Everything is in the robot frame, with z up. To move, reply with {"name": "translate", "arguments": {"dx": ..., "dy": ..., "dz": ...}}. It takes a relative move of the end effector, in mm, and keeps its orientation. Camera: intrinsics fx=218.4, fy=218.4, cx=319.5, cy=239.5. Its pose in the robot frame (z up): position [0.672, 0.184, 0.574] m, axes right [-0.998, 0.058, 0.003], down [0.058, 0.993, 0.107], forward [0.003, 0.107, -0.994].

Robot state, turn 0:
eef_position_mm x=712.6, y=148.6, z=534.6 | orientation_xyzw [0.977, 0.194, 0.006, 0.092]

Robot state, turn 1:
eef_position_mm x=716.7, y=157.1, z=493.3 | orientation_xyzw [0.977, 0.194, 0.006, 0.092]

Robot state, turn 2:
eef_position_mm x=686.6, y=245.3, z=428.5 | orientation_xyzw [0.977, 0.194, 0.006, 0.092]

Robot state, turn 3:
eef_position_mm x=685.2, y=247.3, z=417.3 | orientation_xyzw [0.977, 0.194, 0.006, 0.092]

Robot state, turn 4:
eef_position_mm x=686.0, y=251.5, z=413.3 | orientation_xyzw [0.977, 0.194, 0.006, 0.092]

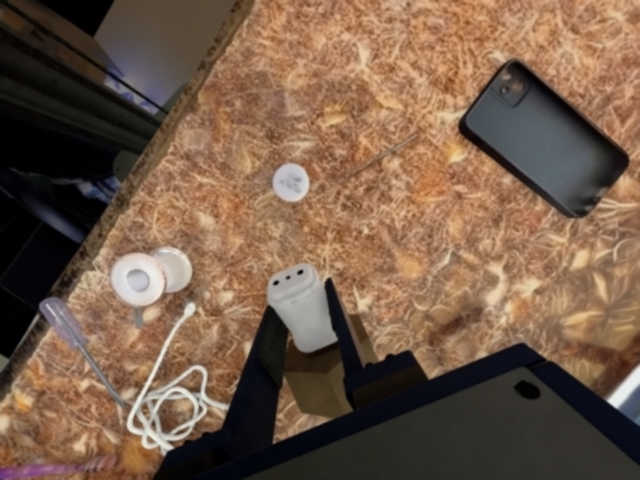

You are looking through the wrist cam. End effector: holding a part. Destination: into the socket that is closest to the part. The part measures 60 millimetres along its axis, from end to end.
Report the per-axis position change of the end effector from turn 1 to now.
x=-30.7, y=94.4, z=-80.0
